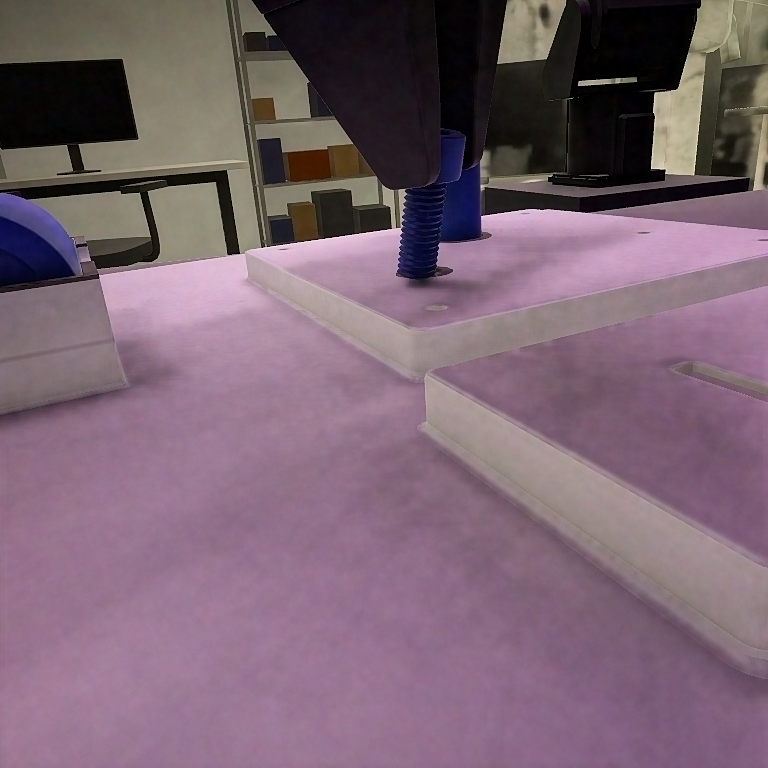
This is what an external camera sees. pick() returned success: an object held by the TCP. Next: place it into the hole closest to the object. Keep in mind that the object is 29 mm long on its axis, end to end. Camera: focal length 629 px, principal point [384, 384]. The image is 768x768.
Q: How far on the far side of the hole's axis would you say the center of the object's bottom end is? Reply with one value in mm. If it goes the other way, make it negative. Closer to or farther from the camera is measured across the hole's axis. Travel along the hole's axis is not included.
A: -9.8

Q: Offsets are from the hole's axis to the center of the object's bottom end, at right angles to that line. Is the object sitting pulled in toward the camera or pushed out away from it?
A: Pulled in toward the camera, 9.8 mm.

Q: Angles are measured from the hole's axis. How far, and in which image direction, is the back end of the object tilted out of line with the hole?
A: 9° to the right

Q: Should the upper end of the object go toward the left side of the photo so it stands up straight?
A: Yes

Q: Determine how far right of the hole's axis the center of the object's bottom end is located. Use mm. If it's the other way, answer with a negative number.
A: -1.8

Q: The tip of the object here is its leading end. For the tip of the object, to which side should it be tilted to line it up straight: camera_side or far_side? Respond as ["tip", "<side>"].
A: ["tip", "camera_side"]

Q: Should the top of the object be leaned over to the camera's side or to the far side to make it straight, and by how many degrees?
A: To the far side, 9 degrees.
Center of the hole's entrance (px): [424, 271]
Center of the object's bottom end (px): [416, 273]
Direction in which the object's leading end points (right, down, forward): [-0.09, 0.86, 0.51]
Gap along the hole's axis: 1.8 mm
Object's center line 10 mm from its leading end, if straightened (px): [413, 225]
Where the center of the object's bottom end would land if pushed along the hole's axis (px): [416, 281]
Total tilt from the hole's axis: 13 degrees
